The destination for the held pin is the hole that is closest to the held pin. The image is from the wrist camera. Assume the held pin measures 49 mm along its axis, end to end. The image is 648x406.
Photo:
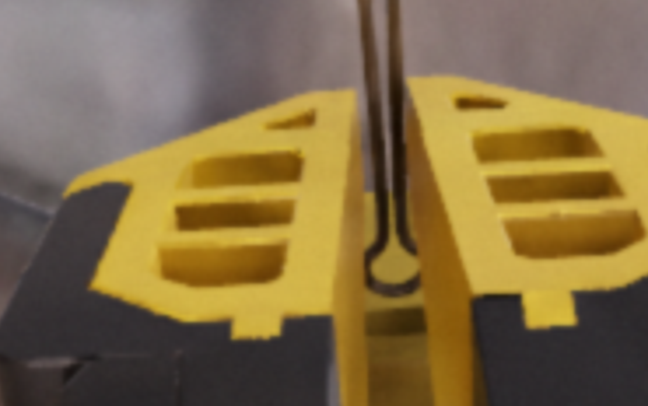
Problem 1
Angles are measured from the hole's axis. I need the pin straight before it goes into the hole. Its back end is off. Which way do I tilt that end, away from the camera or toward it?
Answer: Away from the camera.
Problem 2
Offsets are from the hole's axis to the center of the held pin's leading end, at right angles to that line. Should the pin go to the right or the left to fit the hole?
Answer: It should go to the right.
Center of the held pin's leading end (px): [396, 295]
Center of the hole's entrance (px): [413, 320]
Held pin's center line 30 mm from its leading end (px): [382, 72]
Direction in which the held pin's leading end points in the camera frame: [0.09, 0.84, 0.54]
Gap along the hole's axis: 3.0 mm
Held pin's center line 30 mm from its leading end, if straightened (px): [382, 50]
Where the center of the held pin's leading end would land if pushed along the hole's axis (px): [397, 318]
